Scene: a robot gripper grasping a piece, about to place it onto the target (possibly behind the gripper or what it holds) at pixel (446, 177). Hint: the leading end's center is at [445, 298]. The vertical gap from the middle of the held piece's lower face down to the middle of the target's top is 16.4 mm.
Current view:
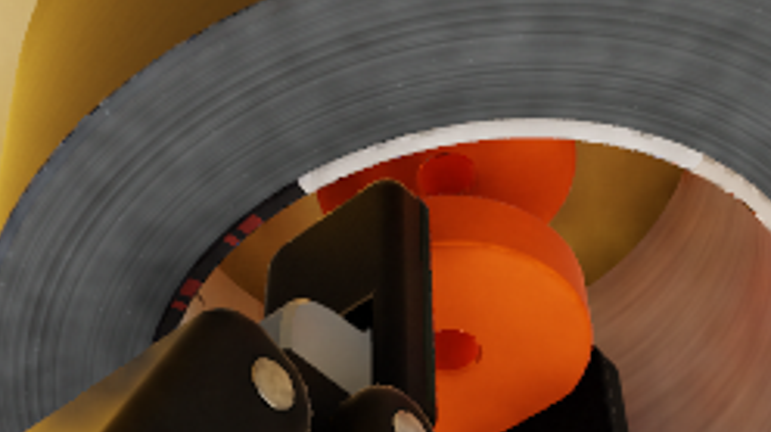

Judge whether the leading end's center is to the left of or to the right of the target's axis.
Left
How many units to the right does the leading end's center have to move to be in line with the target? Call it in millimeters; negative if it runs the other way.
3
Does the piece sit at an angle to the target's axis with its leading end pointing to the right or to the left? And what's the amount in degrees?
5.1° right
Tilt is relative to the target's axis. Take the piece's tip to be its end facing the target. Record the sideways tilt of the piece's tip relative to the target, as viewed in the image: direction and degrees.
Right, 5.1°
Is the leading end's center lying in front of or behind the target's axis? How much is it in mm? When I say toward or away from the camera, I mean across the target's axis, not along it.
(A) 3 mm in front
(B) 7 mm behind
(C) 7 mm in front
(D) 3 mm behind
B
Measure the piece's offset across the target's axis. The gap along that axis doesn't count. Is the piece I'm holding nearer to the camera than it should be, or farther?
It's farther than it should be.
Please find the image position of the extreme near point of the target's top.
[425, 68]
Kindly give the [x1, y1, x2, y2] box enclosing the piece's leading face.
[308, 191, 584, 392]
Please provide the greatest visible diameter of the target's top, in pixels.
264
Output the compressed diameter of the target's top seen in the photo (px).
205
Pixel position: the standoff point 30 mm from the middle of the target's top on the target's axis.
[479, 329]
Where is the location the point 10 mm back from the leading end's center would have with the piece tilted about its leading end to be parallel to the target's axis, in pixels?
[455, 352]
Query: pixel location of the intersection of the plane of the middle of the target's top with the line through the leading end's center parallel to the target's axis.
[430, 218]
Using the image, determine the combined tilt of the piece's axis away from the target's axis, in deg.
5.1
